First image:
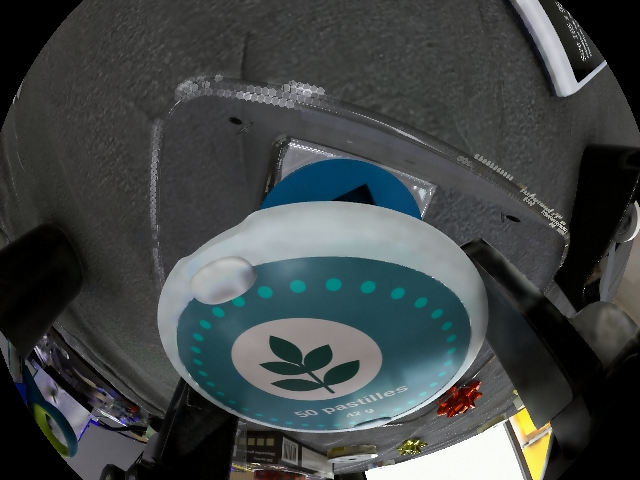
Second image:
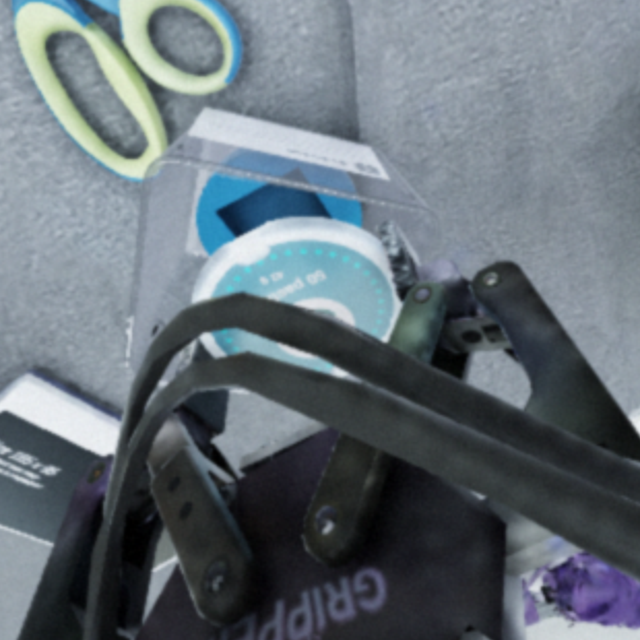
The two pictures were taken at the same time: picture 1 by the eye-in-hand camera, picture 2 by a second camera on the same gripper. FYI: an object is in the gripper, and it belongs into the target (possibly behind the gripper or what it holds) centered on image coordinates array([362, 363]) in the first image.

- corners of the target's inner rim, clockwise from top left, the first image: (170, 90), (571, 241), (415, 421), (191, 397)
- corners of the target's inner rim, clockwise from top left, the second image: (152, 158), (441, 218), (361, 399), (127, 377)
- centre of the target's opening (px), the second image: (277, 302)
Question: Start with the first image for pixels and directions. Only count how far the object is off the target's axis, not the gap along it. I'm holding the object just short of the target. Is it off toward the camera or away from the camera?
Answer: It's off toward the camera.
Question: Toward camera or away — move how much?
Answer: 2 mm away from the camera.
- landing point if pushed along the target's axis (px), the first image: (324, 361)
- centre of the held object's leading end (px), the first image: (324, 367)
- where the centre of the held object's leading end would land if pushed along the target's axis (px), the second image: (302, 303)
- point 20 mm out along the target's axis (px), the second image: (276, 342)
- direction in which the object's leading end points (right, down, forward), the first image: [-0.01, -0.43, 0.90]
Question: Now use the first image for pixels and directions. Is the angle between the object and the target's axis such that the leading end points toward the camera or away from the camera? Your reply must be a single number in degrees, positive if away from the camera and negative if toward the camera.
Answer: 0
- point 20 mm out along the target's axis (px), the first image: (374, 438)
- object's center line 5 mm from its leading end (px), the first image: (324, 385)
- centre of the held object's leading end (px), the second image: (303, 306)
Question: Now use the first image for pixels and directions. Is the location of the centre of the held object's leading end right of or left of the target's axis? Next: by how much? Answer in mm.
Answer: left, 9 mm
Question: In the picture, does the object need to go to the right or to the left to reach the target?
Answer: It needs to go to the right.
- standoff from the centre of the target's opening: 2 mm
